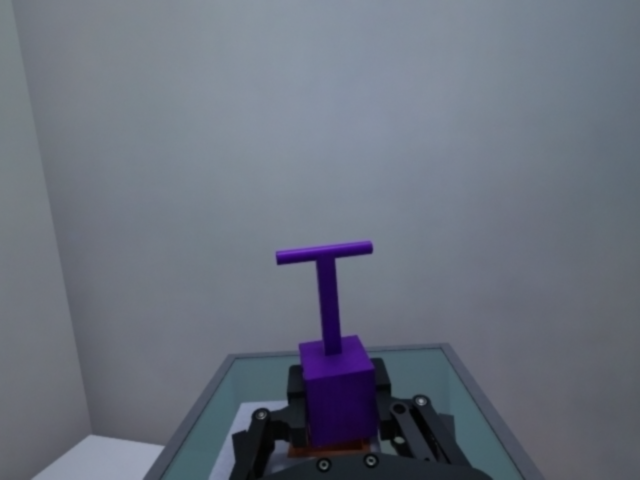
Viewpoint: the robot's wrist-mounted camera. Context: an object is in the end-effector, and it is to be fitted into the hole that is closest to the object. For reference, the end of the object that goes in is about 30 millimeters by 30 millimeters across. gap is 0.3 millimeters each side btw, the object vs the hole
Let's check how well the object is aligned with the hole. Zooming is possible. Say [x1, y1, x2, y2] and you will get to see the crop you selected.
[160, 110, 530, 480]
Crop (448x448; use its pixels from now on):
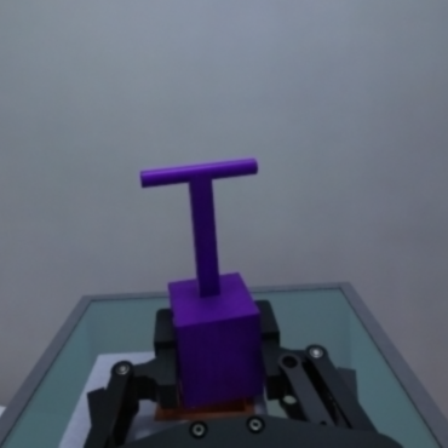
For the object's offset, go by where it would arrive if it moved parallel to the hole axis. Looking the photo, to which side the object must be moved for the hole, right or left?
Left
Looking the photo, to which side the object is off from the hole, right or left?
Right
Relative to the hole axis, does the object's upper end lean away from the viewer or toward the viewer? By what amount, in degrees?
5 degrees toward
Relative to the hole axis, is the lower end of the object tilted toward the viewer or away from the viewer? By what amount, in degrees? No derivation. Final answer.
5 degrees away
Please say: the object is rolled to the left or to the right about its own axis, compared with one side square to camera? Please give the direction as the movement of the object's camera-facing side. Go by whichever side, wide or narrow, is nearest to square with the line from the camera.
Right
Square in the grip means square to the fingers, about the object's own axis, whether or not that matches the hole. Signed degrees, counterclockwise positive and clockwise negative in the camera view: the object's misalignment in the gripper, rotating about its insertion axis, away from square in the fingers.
7°
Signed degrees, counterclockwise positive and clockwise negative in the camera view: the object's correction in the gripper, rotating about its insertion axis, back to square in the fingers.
-7°
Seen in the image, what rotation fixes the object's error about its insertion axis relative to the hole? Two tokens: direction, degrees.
clockwise 10
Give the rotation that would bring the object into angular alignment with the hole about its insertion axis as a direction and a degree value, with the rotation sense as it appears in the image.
clockwise 10 deg
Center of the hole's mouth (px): [205, 384]
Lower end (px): [216, 372]
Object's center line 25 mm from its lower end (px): [212, 317]
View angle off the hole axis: 54 degrees
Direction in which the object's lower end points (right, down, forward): [0.08, 0.97, 0.23]
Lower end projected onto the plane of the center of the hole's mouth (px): [217, 383]
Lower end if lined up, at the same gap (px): [204, 374]
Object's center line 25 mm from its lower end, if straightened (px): [211, 314]
